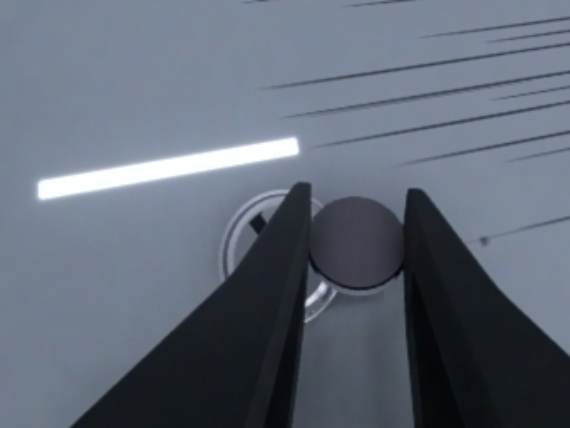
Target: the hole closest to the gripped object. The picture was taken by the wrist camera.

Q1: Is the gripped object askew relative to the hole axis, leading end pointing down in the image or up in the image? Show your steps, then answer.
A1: Leading end at (356, 247)
10 mm back along its center line: (358, 218)
If it were straight, that would be at (368, 247)
The difference has a component of 29.4 px up in the image
At about 5.79 px/mm, that's 29.4 / 5.79 = 5.1 mm
Its tail end leans asin(5.1 / 10) = 31° that way, so its leading end points down in the image
Final answer: down
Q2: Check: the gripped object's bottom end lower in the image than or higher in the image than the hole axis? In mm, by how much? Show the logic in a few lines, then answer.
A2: Leading end at (356, 247), hole at (285, 255)
Gap along the axis ≈ 16.3 mm
Pushed straight in, it lands at (340, 247)
Its miss has a component of 8.2 px up in the image
Scale that way ≈ 4.84 px/mm
Offset = 8.2 / 4.84 = 1.7 mm
Final answer: higher, 1.7 mm
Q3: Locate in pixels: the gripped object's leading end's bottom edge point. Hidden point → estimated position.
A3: (359, 298)
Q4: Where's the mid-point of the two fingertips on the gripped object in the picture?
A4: (357, 209)
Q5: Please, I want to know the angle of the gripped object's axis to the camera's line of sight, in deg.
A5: 31°
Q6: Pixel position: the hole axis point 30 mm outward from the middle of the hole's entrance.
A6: (303, 258)
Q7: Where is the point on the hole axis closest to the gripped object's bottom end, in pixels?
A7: (293, 257)
